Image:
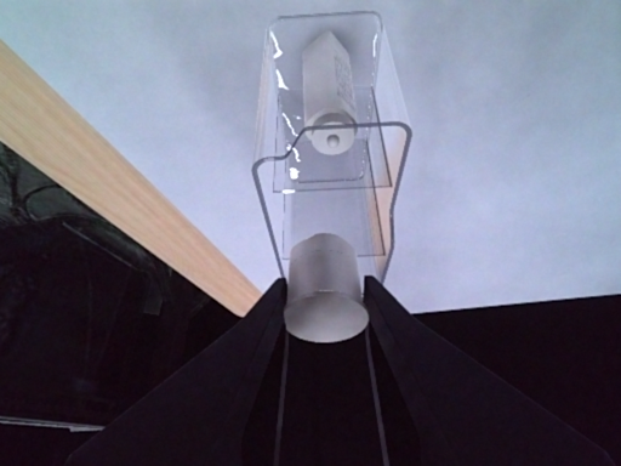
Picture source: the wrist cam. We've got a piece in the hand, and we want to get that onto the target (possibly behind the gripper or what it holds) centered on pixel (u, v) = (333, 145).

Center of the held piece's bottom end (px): (323, 257)
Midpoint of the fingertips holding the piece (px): (325, 290)
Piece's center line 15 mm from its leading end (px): (324, 291)
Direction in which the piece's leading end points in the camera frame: [0.00, -0.70, 0.72]
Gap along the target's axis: 54.7 mm
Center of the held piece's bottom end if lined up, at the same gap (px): (341, 254)
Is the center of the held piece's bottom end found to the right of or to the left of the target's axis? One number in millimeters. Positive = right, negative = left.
-6.5
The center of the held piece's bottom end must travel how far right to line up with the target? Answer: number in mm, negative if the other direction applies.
+6.5
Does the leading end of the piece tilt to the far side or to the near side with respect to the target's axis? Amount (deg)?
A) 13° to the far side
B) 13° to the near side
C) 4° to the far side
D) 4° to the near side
A
